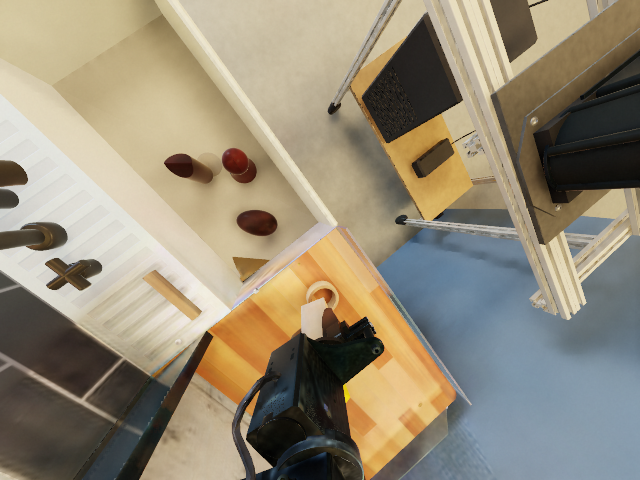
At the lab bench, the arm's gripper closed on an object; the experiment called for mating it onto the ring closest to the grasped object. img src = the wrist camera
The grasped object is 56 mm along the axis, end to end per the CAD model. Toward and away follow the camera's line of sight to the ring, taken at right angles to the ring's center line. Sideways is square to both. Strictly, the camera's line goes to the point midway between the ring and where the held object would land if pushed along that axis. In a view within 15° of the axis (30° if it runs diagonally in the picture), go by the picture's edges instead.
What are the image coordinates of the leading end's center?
[316, 311]

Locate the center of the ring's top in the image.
[323, 300]

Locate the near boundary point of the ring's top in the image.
[317, 286]

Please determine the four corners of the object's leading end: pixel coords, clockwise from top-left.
[300, 305], [323, 297], [332, 316], [310, 325]

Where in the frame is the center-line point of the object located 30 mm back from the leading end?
[319, 330]

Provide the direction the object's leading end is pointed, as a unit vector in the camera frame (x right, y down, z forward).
[-0.11, -0.29, 0.95]

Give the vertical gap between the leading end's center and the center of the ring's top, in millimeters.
14.4 mm

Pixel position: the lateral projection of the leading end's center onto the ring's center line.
[326, 306]

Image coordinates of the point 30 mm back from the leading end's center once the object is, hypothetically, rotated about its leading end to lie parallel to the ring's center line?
[322, 327]

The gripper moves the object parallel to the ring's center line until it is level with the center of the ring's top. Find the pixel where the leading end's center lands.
[314, 305]

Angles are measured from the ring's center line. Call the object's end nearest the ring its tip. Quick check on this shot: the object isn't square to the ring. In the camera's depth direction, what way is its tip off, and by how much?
Toward the camera, 4°

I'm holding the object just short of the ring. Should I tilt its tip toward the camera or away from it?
Away from the camera.

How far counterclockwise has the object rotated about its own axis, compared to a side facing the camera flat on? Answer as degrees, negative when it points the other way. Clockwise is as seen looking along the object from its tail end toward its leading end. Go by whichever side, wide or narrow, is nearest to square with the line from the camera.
14

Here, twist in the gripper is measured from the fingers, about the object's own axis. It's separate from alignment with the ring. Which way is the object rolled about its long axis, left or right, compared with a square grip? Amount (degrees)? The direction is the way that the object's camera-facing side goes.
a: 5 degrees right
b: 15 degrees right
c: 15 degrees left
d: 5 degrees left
b

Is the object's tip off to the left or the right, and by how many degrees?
The right, 9°

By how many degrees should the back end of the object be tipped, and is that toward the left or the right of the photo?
9°, toward the right.

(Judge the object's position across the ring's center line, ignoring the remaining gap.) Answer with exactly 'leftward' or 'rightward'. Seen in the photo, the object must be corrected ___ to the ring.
rightward

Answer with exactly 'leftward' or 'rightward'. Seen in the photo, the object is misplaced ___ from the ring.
leftward

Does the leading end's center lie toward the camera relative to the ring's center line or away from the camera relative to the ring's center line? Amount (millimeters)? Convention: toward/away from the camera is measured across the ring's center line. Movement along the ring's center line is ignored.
Away, 0.4 mm
